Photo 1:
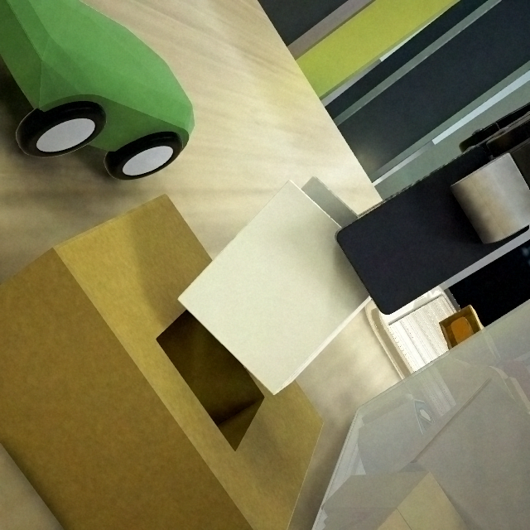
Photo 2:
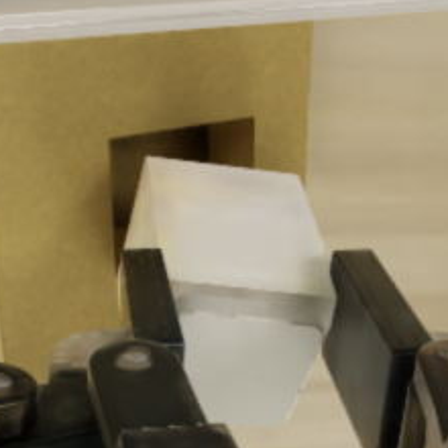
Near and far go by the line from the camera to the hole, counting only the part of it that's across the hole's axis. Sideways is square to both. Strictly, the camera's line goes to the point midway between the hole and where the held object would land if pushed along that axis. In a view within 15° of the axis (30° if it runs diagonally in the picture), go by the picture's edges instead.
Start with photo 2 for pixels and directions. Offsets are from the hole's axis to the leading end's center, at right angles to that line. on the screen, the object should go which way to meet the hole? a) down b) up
b

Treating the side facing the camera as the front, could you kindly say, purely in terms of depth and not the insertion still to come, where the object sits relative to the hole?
Behind it

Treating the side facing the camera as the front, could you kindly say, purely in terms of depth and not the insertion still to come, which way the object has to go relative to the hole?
Toward the front

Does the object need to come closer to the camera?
Yes.

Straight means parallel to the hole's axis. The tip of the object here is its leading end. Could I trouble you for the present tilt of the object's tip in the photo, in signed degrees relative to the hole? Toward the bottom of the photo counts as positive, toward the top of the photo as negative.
-20°

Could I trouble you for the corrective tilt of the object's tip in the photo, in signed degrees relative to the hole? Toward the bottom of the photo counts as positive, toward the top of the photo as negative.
+20°

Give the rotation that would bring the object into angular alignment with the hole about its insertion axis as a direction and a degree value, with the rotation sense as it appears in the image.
anticlockwise 11 deg

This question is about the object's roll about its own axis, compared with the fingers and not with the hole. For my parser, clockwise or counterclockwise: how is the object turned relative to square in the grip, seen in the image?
clockwise

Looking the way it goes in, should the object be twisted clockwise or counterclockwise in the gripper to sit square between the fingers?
It should be twisted counterclockwise in the gripper.

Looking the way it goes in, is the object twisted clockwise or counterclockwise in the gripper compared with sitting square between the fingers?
It's twisted clockwise in the gripper.
